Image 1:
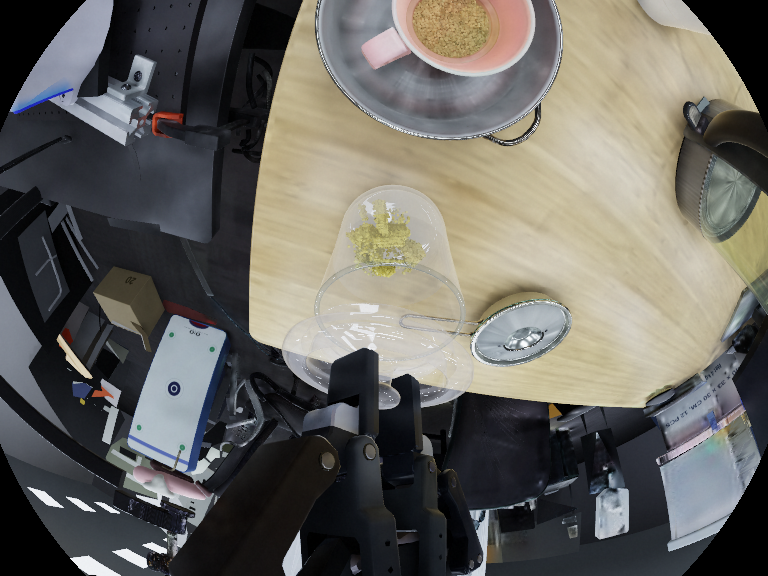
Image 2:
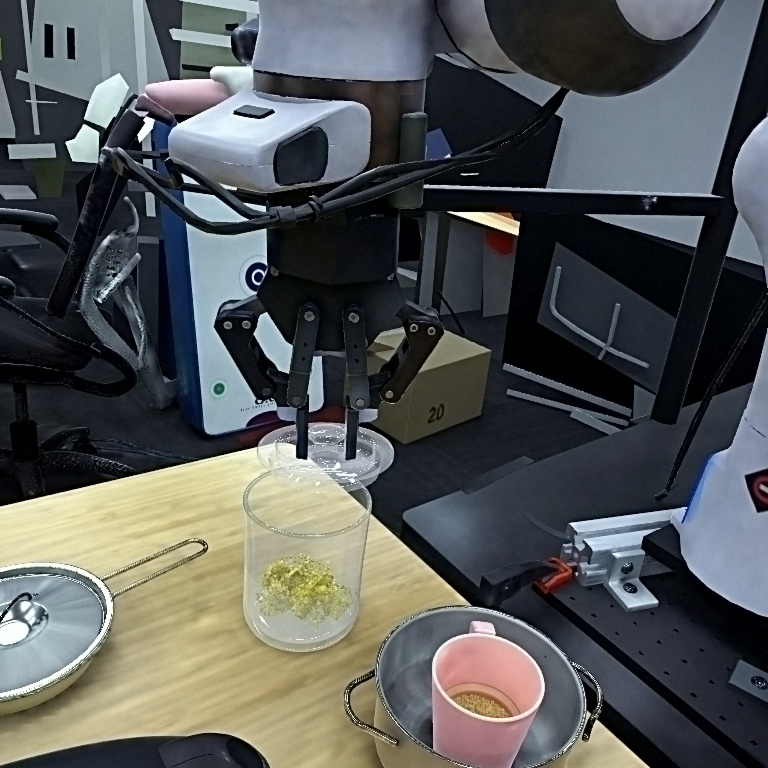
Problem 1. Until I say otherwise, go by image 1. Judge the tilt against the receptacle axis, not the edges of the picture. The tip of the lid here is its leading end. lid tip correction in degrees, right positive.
-5
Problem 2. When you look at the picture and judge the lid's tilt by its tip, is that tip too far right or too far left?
The tip is too far right.
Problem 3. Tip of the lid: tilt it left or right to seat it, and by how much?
Left by 5°
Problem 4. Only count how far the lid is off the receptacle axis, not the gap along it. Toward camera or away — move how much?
9.7 mm away from the camera.
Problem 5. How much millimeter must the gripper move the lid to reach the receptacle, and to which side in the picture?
4.0 mm to the right
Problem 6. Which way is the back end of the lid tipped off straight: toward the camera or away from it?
The back end is tipped away from the camera.
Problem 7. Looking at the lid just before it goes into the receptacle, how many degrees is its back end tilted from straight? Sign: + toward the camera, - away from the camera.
-6°
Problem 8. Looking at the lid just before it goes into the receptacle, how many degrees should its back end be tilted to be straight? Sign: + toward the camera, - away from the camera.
+6°
